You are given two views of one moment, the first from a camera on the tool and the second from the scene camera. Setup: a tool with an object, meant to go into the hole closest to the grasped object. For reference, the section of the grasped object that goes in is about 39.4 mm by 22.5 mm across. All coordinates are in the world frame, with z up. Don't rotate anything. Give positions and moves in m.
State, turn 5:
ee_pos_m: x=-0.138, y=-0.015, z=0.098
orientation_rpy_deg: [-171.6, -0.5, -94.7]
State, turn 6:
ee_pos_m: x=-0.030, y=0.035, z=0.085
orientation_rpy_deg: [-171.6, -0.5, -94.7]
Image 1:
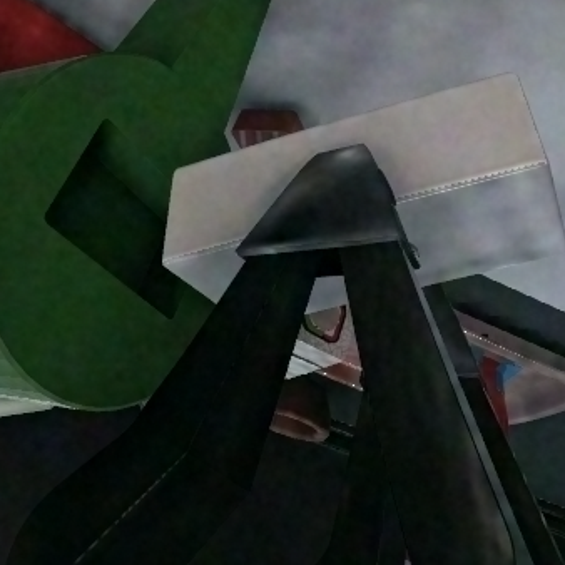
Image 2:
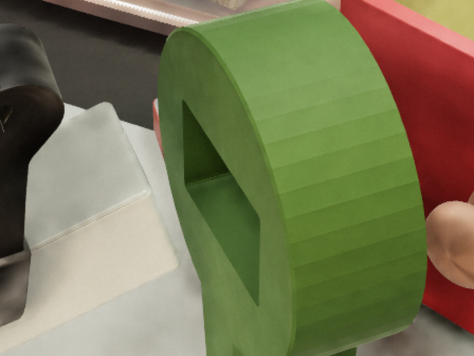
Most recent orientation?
[-171.6, -0.5, -94.7]
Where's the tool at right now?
x=-0.030, y=0.035, z=0.085
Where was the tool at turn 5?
x=-0.138, y=-0.015, z=0.098
